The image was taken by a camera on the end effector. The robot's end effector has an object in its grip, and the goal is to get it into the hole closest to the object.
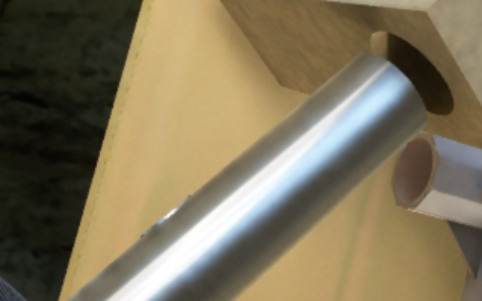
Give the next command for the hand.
Tilt the object's back end 5.6° farther from the camera, pivoting on its leading end. Then guide it straight in.

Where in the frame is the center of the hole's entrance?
x=411, y=73

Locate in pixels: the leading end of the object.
x=390, y=91

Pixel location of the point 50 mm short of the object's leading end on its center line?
x=222, y=238

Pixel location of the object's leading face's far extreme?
x=375, y=105

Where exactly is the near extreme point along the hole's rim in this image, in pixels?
x=427, y=58

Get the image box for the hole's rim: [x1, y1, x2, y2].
[370, 31, 453, 115]

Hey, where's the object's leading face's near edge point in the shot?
x=407, y=75

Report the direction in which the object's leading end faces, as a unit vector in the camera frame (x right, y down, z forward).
[0.73, -0.60, 0.32]

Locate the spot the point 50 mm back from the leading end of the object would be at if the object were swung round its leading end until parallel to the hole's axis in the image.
x=225, y=247

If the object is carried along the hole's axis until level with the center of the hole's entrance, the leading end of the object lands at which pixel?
x=410, y=72
